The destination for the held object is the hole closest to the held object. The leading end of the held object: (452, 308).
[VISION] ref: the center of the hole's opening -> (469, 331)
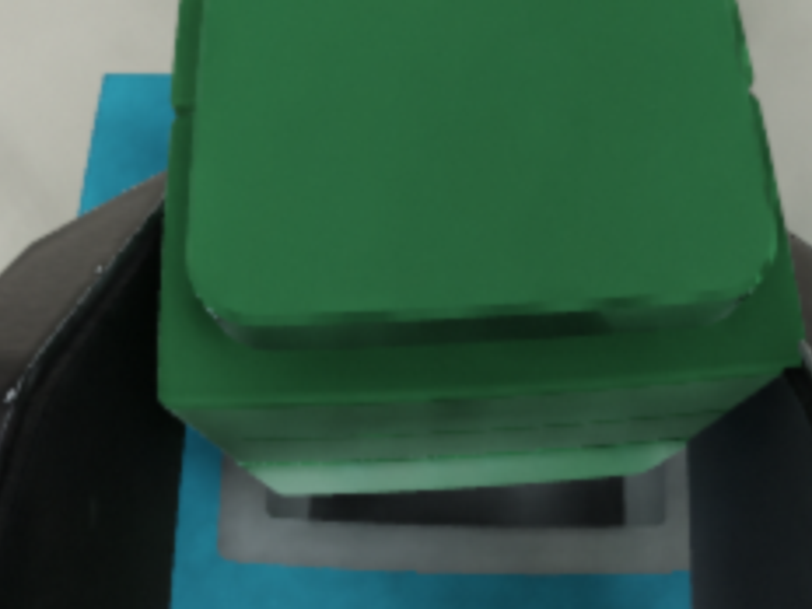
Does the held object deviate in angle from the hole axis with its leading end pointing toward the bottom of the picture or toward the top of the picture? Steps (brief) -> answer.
Leading end at (452, 308)
30 mm back along its center line: (463, 164)
If it were straight, that would be at (443, 182)
The difference has a component of 18.4 px toward the top of the picture
At about 15.56 px/mm, that's 18.4 / 15.56 = 1.2 mm
Its tail end leans asin(1.2 / 30) = 2° that way, so its leading end points toward the bottom of the picture
Answer: Down

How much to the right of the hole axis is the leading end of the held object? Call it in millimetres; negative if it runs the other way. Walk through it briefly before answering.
Leading end at (452, 308), hole at (469, 331)
Gap along the axis ≈ 8.3 mm
Pushed straight in, it lands at (453, 330)
Its miss has a component of 16.0 px to the left
Scale that way ≈ 10.4 px/mm
Offset = 16.0 / 10.4 = 1.5 mm
Answer: -1.5

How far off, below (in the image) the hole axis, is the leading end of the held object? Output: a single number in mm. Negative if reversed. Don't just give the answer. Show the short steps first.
Leading end at (452, 308), hole at (469, 331)
Gap along the axis ≈ 8.3 mm
Pushed straight in, it lands at (453, 330)
Its miss has a component of 1.1 px toward the top of the picture
Scale that way ≈ 10.09 px/mm
Offset = 1.1 / 10.09 = 0.1 mm
Answer: -0.1

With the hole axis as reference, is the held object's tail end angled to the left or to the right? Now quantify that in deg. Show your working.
Leading end at (452, 308)
30 mm back along its center line: (463, 164)
If it were straight, that would be at (443, 182)
The difference has a component of 20.0 px to the right
At about 16.81 px/mm, that's 20.0 / 16.81 = 1.2 mm
Its tail end leans asin(1.2 / 30) = 2° that way, so its leading end points to the left
Answer: Right, 2 degrees

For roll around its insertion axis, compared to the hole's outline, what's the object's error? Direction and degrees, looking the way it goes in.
Counterclockwise 5°

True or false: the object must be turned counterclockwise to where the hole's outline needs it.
False

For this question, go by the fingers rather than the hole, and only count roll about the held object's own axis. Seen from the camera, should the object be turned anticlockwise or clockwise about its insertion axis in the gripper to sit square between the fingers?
Clockwise

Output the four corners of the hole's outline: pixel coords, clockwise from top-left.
(292, 148), (655, 156), (668, 525), (264, 517)

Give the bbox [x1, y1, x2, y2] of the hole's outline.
[264, 148, 668, 525]

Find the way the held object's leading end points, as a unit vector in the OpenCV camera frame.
[-0.06, 0.42, 0.91]

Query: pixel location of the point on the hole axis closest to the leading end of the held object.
(469, 310)
